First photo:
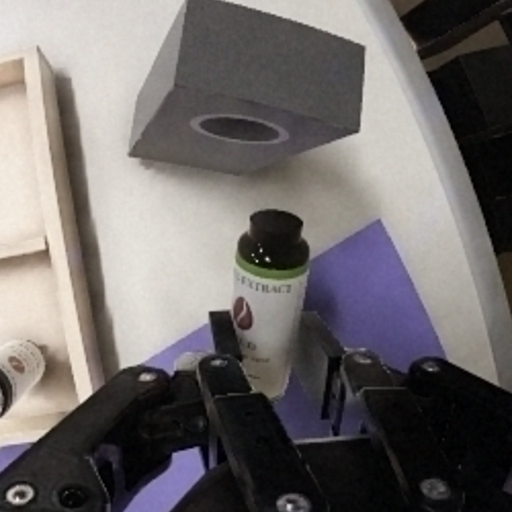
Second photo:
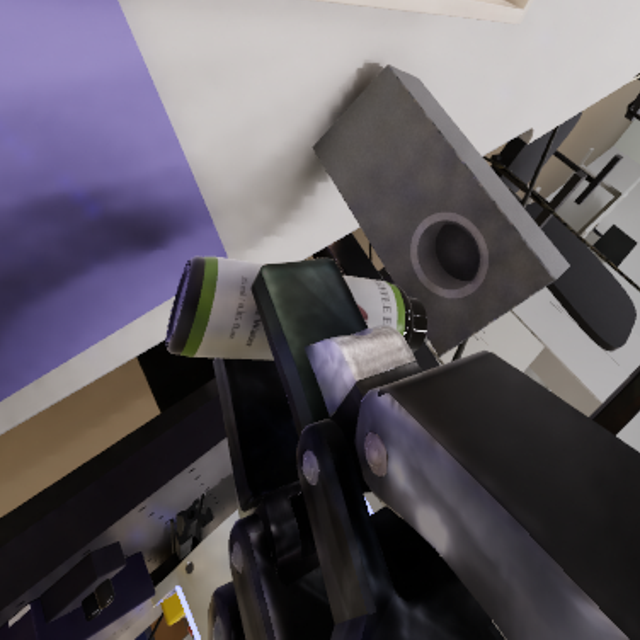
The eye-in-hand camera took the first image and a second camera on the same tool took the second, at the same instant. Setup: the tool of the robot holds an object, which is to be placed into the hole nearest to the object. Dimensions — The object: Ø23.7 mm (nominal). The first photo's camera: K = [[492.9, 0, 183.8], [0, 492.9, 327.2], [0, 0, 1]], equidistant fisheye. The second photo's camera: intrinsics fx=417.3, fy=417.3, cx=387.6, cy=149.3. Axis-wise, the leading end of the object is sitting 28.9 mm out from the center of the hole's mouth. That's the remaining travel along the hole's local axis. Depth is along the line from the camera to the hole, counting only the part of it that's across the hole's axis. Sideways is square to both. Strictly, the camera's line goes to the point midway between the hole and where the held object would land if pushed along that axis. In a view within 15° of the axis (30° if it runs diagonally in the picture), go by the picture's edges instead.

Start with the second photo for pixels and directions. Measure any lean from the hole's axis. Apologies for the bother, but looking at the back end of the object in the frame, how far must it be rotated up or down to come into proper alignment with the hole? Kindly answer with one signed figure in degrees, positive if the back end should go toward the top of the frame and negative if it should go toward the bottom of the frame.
-25°

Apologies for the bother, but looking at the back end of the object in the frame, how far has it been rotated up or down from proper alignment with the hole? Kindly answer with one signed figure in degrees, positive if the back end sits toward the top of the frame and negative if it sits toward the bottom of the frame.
+25°

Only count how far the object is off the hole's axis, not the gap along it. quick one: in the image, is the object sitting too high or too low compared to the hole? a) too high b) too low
b

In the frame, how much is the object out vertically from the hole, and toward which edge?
16.0 mm, toward the bottom edge

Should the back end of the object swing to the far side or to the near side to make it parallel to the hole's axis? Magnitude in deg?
19° to the near side
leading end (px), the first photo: (276, 220)
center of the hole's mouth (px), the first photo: (239, 130)
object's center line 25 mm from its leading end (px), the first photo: (268, 290)
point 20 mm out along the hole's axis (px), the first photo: (231, 189)
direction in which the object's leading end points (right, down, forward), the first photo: [0.00, -0.78, -0.62]
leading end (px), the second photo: (412, 324)
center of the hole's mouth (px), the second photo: (447, 254)
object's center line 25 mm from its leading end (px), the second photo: (342, 317)
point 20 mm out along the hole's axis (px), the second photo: (423, 263)
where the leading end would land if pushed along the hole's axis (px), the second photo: (448, 302)
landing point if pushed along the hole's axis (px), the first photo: (288, 128)

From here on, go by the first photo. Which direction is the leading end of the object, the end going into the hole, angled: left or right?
left

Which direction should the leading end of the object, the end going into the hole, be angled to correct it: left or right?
right
